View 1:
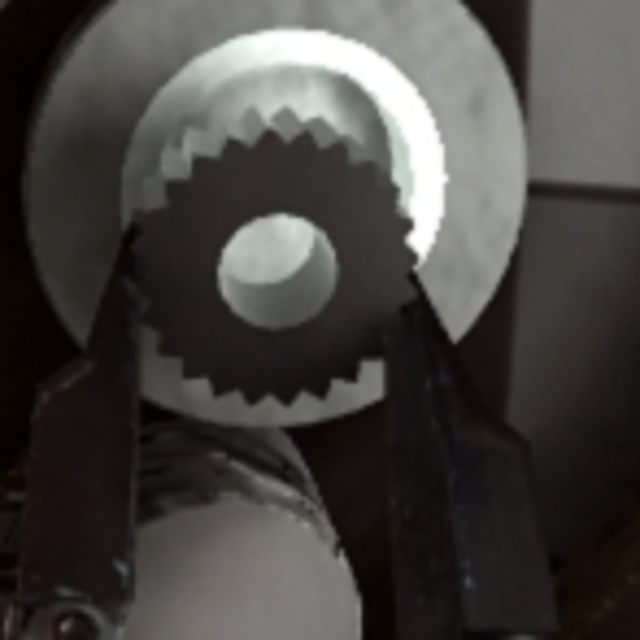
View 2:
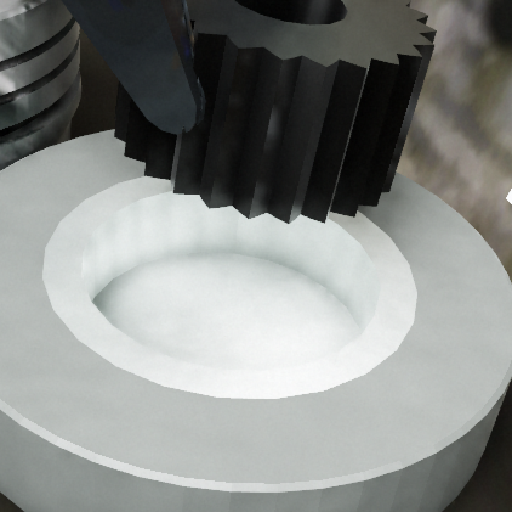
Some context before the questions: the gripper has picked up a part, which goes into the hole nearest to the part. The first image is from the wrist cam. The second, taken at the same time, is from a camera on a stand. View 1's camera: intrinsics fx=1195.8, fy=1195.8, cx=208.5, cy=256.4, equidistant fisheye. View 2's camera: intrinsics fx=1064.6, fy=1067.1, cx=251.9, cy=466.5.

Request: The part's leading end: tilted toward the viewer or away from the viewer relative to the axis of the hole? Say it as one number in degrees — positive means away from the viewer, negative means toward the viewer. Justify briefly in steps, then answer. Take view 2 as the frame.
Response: Leading end at (255, 147)
10 mm back along its center line: (269, 78)
If it were straight, that would be at (263, 79)
The difference has a component of 2.3 px away from the viewer
At about 3.56 px/mm, that's 2.3 / 3.56 = 0.6 mm
Its tail end leans asin(0.6 / 10) = 3° that way, so its leading end points toward the viewer
Final answer: -3

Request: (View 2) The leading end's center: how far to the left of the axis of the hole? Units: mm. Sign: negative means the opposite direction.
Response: -1.1

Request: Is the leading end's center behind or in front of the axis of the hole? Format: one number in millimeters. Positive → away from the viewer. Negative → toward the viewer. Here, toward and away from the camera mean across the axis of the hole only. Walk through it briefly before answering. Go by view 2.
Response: View 2: leading end at (255, 147), hole at (232, 270)
View 1: leading end at (262, 233), hole at (286, 194)
Let g be the gap along the axis, d the offset away from view 2's camera, and s the offset to the right in view 2
s ≈ 1.1 mm
In view 2 it looks 17.0 mm out along the axis: 0.81 g + 0.59 d = 17.0
In view 1 it looks -6.5 mm across the axis (right is positive): -0.95 d + 0.3 s = -6.5
Solving: g = 15.8 mm, d = 7.2 mm
Final answer: 7.2

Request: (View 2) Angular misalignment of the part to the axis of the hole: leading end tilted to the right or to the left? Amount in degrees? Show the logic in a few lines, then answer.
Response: Leading end at (255, 147)
10 mm back along its center line: (269, 78)
If it were straight, that would be at (263, 79)
The difference has a component of 6.1 px to the right
At about 7.55 px/mm, that's 6.1 / 7.55 = 0.8 mm
Its tail end leans asin(0.8 / 10) = 5° that way, so its leading end points to the left
Final answer: Left, 5 degrees
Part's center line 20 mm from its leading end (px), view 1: (277, 271)
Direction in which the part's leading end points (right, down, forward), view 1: [-0.06, -0.27, 0.96]
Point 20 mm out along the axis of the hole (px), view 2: (246, 146)
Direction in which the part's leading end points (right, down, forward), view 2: [-0.19, 0.72, 0.67]
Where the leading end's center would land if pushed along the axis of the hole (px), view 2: (243, 243)
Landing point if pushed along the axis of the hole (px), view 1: (243, 203)

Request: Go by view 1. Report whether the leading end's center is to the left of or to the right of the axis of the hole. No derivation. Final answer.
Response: Left

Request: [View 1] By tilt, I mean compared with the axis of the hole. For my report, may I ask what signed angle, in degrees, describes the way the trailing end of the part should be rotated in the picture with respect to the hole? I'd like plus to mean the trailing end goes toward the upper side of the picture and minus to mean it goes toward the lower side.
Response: -3°
